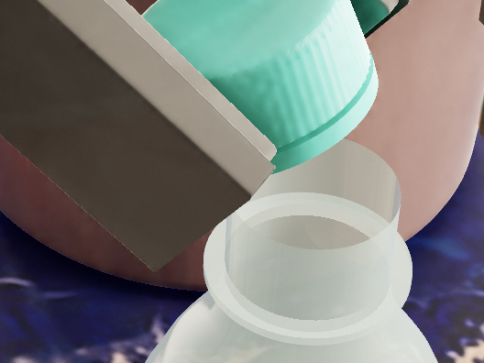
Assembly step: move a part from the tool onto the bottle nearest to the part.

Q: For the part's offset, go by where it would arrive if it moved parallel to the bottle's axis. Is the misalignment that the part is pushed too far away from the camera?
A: Yes
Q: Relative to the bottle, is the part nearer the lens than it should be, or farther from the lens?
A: Farther
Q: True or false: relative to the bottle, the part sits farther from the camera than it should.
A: True
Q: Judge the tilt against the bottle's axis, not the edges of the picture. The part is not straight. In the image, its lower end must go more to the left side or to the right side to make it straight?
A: left
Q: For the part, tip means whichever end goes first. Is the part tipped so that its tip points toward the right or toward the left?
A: Its tip points toward the right.
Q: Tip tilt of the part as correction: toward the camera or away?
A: As correction, the tip should be tilted 6° away from the camera.
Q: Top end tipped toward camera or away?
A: away
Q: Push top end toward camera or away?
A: toward
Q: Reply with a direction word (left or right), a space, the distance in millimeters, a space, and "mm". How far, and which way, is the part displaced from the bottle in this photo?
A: left 8 mm
